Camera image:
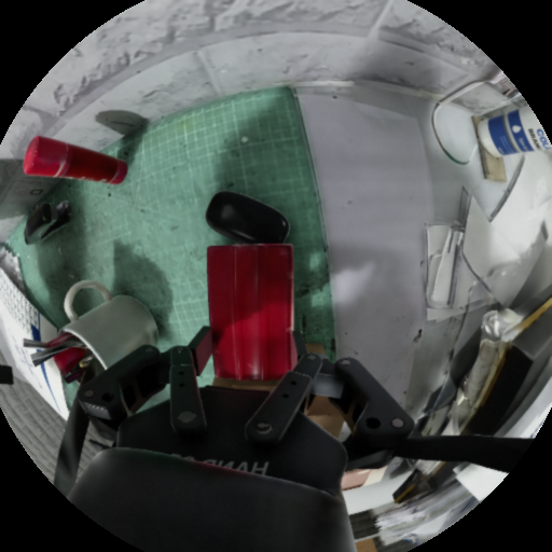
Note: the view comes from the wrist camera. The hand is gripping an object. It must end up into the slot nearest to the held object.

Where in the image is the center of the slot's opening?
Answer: [271, 389]

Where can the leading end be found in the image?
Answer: [253, 380]

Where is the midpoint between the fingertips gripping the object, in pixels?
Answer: [252, 337]

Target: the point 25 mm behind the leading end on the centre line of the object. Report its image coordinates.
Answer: [251, 351]

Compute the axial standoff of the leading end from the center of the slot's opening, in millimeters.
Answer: 8.1 mm

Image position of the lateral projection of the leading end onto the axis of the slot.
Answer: [271, 382]

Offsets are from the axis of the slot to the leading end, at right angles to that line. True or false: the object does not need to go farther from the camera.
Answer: True

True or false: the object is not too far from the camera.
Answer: False

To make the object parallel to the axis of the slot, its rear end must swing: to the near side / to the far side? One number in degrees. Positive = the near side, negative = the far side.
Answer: 11.5
